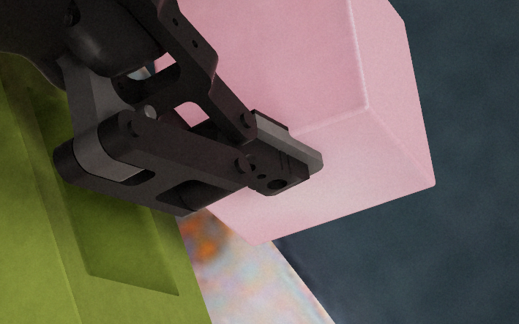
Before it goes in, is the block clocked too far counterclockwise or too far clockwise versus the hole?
clockwise
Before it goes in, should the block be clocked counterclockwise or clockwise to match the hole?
counterclockwise
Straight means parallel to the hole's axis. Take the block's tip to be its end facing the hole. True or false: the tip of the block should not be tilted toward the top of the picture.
True
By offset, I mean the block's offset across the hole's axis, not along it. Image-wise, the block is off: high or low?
High
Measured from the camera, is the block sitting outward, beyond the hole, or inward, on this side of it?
Outward
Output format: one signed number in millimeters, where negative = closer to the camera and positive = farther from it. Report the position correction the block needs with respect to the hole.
-5.9
